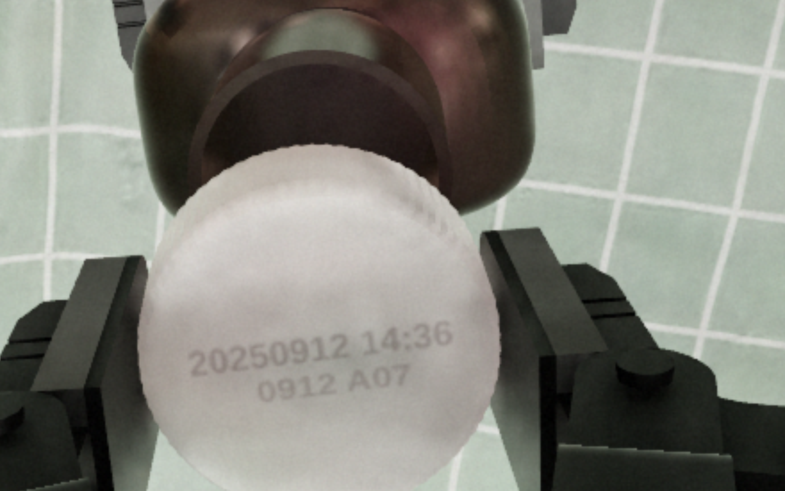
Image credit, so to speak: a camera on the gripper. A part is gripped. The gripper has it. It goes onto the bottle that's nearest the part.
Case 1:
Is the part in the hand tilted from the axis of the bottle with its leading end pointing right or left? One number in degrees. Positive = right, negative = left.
-5
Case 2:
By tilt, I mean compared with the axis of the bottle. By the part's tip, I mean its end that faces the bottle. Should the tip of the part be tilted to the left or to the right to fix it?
The tip should be tilted to the right.
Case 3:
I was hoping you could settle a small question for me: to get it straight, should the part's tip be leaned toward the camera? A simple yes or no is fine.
Yes
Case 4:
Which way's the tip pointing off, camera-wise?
Away from the camera.
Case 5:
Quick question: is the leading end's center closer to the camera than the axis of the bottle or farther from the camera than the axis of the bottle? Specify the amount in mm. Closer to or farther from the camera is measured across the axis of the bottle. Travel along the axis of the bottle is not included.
11.1 mm farther
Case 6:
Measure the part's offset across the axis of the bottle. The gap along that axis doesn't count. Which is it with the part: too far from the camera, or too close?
Too far from the camera, 11.1 mm.
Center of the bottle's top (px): (319, 179)
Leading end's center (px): (317, 306)
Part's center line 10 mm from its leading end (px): (319, 340)
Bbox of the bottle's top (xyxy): [187, 50, 451, 300]
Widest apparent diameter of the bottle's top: 264 px
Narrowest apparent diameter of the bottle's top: 247 px
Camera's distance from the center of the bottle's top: 16.6 cm
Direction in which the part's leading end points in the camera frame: [-0.03, -0.32, 0.95]
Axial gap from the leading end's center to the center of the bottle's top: 14.3 mm
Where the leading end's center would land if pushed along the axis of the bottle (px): (323, 260)
